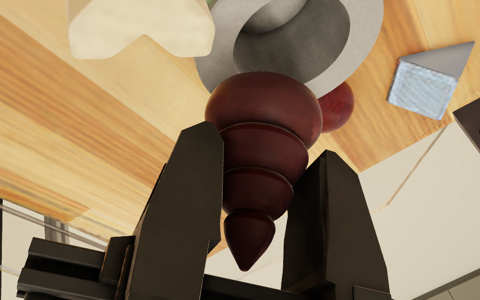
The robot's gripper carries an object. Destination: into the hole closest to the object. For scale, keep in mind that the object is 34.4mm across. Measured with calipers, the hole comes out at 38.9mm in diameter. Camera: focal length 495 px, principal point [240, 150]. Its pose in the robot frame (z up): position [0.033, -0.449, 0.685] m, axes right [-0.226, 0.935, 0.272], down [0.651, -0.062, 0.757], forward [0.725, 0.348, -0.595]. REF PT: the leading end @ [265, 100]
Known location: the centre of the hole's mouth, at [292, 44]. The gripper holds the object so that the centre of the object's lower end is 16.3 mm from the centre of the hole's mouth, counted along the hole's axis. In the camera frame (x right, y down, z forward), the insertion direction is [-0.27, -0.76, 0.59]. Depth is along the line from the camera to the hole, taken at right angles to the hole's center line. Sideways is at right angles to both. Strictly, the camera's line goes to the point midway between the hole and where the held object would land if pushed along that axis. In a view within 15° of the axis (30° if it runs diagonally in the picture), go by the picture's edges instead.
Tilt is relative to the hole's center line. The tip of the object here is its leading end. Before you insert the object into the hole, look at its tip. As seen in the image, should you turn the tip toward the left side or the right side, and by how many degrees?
The left side, 24 degrees

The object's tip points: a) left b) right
b

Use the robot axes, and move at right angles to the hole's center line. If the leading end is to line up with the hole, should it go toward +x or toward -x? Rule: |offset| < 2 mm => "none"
-x

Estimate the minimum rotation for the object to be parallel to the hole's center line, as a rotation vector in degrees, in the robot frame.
[-21, -13, 0]

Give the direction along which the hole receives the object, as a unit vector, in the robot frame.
[0.00, 0.00, -1.00]

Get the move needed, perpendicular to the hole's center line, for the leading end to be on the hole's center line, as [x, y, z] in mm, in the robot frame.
[-8.1, 12.2, 0.0]

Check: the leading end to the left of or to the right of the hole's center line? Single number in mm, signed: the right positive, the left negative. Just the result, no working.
-14.6

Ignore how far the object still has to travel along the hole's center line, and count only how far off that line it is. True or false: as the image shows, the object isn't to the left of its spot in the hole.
False
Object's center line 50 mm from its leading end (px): [245, 261]
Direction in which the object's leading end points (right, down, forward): [0.13, -0.85, 0.51]
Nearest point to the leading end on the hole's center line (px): [310, 79]
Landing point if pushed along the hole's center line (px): [250, 64]
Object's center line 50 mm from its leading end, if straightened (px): [328, 245]
